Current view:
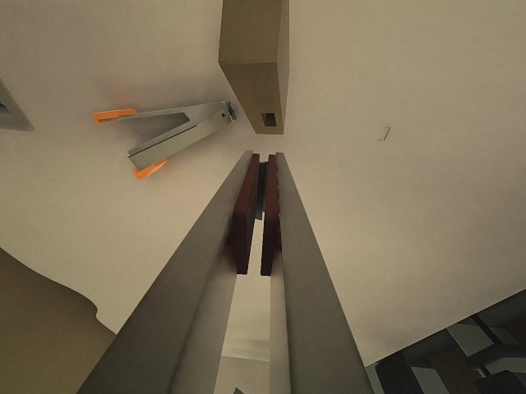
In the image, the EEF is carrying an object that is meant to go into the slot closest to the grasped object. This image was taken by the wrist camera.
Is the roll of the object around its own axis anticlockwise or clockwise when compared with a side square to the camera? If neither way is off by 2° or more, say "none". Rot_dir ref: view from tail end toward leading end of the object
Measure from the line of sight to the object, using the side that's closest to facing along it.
Anticlockwise
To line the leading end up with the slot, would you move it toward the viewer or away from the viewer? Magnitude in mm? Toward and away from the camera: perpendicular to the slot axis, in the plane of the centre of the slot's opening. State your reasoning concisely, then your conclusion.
Leading end at (264, 162), slot at (269, 120)
Gap along the axis ≈ 16.6 mm
Pushed straight in, it lands at (268, 124)
Its miss has a component of 4.5 px away from the viewer
Scale that way ≈ 1.07 px/mm
Offset = 4.5 / 1.07 = 4.2 mm
So: Toward, 4.2 mm
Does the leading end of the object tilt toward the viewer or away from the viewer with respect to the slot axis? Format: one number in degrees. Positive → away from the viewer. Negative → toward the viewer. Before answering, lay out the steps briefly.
If it were straight, the object would be seen about 79° from end-on
It's seen about 94° from end-on
Its tail end leans 94 - 79 = 15° away from the viewer, so its leading end points toward the viewer
So: -15
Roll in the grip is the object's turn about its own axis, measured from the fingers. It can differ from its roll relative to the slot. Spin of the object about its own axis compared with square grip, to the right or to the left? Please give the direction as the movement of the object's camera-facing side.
Left
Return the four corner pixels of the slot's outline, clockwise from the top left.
(260, 113), (274, 113), (276, 126), (265, 126)
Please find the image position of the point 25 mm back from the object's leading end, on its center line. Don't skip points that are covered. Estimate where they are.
(261, 213)
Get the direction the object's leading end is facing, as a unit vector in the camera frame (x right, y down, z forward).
[0.06, -0.95, -0.29]
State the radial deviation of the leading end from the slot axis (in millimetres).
4.2 mm
